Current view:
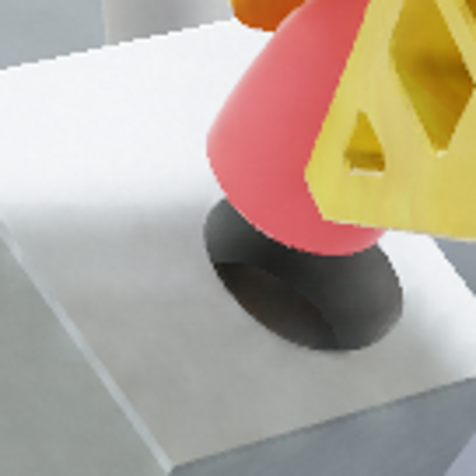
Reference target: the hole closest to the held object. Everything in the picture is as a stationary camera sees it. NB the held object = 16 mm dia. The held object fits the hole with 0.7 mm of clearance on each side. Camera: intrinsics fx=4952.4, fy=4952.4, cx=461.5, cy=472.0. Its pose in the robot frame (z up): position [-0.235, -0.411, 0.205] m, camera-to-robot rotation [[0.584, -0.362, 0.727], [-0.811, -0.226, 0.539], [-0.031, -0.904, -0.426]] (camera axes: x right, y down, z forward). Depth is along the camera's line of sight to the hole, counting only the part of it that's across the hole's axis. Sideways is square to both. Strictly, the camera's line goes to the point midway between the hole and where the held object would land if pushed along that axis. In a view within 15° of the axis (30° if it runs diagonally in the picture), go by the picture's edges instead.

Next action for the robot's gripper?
Move the held object 4.3 mm right and 4.7 mm away from the camera. Then slide it straight in.

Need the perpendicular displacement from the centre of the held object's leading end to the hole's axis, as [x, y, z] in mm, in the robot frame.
[5.9, -2.1, -1.5]

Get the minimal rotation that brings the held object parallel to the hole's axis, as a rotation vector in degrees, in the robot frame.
[1, 0, 0]

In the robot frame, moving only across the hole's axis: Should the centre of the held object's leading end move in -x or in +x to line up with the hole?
+x

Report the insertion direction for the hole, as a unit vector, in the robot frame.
[0.00, 0.58, -0.81]

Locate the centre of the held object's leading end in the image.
[296, 181]

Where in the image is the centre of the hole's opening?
[304, 266]

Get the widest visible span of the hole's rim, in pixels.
219 px

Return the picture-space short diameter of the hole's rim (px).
141 px

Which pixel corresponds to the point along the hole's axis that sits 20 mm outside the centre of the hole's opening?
[413, 105]

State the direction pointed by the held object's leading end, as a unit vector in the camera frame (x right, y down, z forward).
[-0.45, 0.61, 0.65]

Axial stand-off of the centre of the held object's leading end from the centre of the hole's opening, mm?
10.9 mm

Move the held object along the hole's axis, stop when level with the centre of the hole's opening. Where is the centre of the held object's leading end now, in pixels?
[238, 268]
